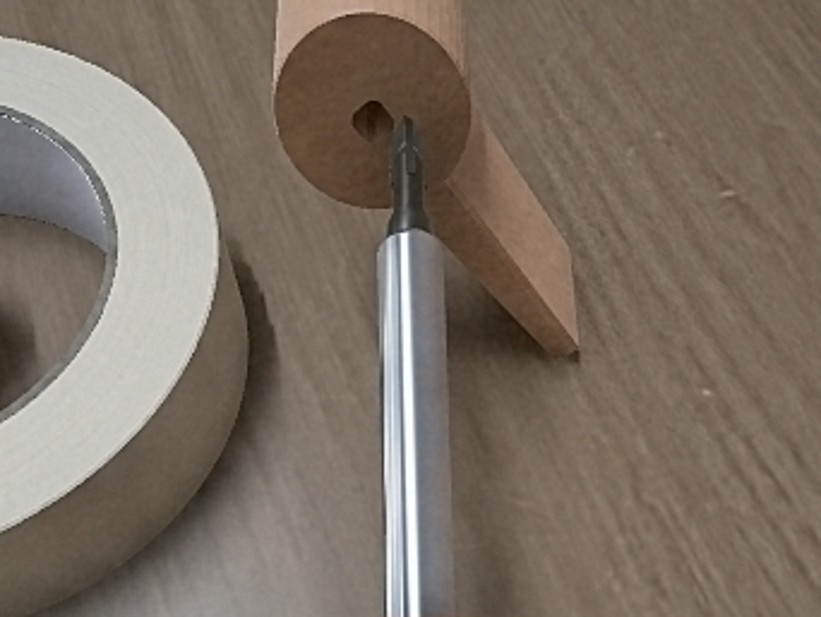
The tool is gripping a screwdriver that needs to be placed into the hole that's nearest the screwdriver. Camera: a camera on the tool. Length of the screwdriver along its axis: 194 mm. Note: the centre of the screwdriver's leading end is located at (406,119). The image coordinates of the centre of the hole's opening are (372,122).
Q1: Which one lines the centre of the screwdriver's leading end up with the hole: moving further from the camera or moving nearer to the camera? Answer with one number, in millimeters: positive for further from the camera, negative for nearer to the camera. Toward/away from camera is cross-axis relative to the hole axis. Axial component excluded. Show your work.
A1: Leading end at (406,119), hole at (372,122)
Gap along the axis ≈ 6.0 mm
Pushed straight in, it lands at (406,87)
Its miss has a component of 35.8 px nearer to the camera
Scale that way ≈ 7.46 px/mm
Offset = 35.8 / 7.46 = 4.8 mm
Answer: 4.8
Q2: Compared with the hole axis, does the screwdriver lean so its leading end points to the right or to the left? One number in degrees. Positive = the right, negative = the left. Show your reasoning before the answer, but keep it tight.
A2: Leading end at (406,119)
50 mm back along its center line: (415,478)
If it were straight, that would be at (411,441)
The difference has a component of 5.3 px to the right
At about 8.56 px/mm, that's 5.3 / 8.56 = 0.6 mm
Its back end leans asin(0.6 / 50) = 1° that way, so its leading end points to the left
Answer: -1
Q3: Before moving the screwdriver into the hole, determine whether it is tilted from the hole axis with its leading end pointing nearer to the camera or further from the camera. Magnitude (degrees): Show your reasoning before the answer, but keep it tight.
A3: If it were straight, the screwdriver would be seen about 36° from end-on
It's seen about 45° from end-on
Its back end leans 45 - 36 = 9° further from the camera, so its leading end points nearer to the camera
Answer: Nearer, 9°
